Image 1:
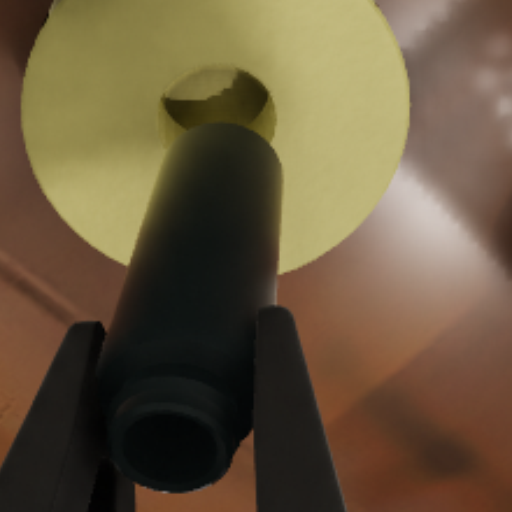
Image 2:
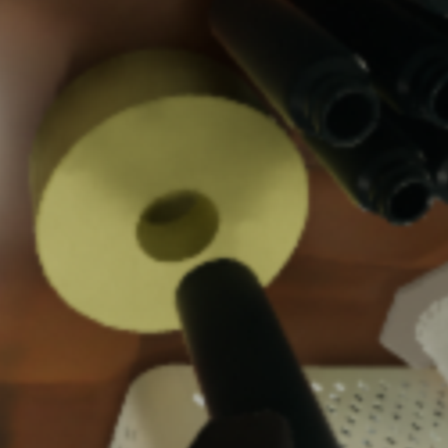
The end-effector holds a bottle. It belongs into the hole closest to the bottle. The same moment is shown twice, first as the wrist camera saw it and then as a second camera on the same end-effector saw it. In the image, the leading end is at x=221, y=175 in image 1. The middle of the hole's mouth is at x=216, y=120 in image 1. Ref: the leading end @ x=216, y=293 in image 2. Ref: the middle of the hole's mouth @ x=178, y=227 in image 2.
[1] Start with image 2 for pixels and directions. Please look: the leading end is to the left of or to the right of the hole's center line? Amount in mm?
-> 2.0 mm right
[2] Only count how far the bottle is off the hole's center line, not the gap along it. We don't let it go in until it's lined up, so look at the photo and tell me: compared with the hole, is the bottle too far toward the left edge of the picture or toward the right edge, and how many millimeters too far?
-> Toward the right edge, 2.0 mm
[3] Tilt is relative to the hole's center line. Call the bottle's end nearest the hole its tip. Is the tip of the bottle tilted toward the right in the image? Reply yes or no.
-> yes
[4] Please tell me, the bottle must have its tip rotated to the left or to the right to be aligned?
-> To the left.
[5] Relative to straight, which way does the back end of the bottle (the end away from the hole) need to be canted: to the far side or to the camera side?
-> Far side
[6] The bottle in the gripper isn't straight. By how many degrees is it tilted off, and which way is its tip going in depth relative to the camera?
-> 6°, tip away from the camera
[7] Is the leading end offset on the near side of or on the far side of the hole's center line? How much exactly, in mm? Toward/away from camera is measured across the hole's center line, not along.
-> 0.2 mm to the near side
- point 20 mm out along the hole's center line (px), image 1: x=219, y=168
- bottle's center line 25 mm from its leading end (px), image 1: x=206, y=259
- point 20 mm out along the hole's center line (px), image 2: x=200, y=278
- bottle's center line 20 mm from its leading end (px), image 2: x=240, y=354
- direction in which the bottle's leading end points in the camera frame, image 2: [-0.33, -0.54, 0.77]
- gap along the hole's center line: 26.7 mm
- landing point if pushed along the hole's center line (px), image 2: x=185, y=223
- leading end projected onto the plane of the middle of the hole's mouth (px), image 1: x=217, y=110
